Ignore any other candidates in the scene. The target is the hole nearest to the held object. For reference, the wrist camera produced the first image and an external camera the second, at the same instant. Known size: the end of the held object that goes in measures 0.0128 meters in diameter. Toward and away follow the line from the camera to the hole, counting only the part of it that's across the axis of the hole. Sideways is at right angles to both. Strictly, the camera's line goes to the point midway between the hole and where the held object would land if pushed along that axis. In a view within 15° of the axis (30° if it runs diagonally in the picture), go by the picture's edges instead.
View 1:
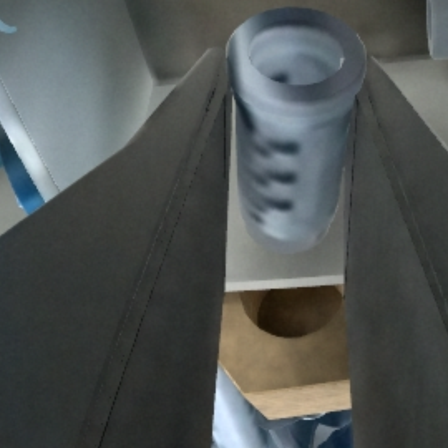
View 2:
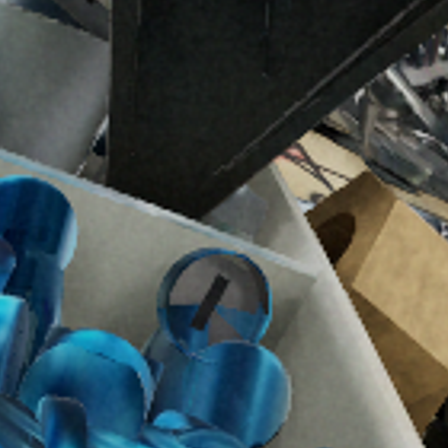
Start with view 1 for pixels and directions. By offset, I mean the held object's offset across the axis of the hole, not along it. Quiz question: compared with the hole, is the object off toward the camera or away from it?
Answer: Away from it

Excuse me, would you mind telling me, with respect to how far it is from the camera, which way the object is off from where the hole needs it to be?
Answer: Too far from the camera

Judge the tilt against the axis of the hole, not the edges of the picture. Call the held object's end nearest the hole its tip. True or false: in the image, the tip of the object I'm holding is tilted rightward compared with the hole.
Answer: False

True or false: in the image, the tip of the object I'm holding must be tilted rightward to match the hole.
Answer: True

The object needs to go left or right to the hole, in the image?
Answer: Left

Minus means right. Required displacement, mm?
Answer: 2 mm

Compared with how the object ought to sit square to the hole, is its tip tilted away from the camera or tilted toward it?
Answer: Toward it

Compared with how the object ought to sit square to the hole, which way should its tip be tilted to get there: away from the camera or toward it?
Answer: Away from the camera
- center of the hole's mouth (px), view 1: (291, 286)
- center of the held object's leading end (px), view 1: (287, 218)
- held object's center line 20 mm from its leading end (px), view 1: (292, 116)
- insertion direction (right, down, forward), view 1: [0.03, 0.53, 0.85]
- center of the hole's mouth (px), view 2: (323, 248)
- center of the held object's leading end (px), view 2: (251, 231)
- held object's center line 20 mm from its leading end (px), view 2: (145, 173)
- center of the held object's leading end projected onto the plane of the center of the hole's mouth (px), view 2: (299, 270)
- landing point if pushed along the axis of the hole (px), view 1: (295, 248)
